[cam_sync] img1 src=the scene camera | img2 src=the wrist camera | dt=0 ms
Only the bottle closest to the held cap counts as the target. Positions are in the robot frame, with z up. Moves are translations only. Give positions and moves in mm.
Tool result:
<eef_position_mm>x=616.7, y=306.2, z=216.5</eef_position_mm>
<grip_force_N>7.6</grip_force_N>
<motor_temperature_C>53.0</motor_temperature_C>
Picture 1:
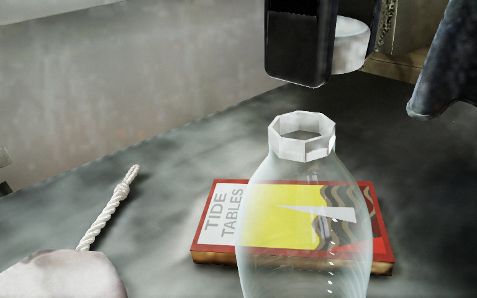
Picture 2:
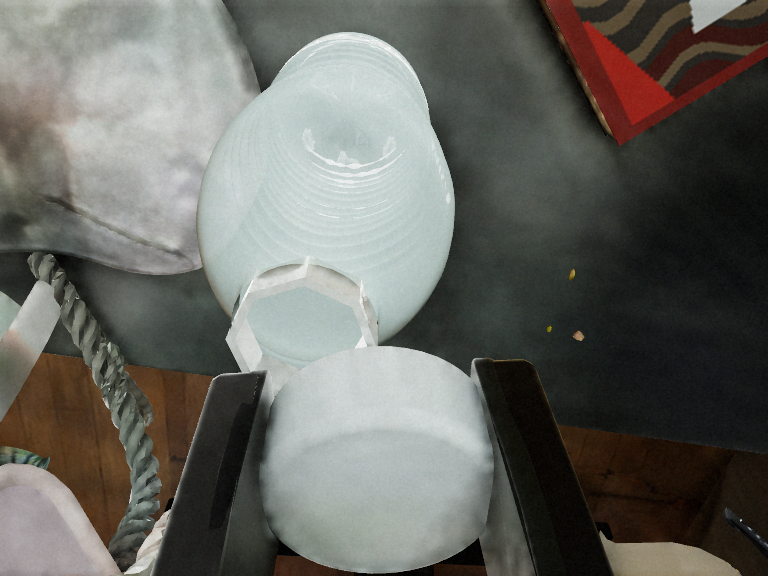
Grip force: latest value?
7.6 N

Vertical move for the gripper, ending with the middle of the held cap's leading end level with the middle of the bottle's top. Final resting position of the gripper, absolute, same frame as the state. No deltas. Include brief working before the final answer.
Now at x=616.7, y=306.2, z=216.5
Move by x=0.0, y=0.0, z=-21.6
x: 616.7 + 0.0 = 616.7
y: 306.2 + 0.0 = 306.2
z: 216.5 - 21.6 = 194.9
Answer: x=616.7, y=306.2, z=194.9
